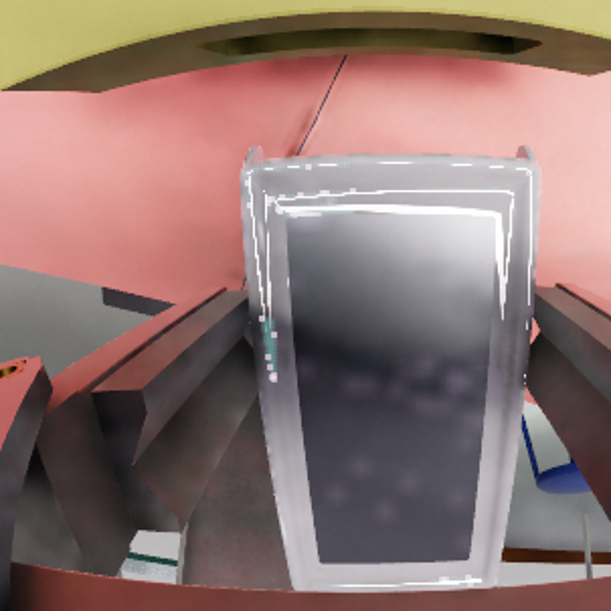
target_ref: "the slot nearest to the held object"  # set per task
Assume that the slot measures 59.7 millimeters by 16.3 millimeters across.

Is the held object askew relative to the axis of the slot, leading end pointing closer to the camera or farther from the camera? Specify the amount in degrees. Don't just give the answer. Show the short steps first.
If it were straight, the held object would be seen about 89° from end-on
It's seen about 83° from end-on
Its tail end leans 89 - 83 = 6° closer to the camera, so its leading end points farther from the camera
So: Farther, 6 degrees
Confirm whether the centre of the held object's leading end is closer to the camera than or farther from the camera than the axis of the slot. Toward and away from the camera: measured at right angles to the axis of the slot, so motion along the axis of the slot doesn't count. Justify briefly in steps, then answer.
Leading end at (390, 138), slot at (368, 37)
Gap along the axis ≈ 19.5 mm
Pushed straight in, it lands at (392, 46)
Its miss has a component of 8.8 px farther from the camera
Scale that way ≈ 1.06 px/mm
Offset = 8.8 / 1.06 = 8.3 mm
So: Farther
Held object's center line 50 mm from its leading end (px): (392, 370)
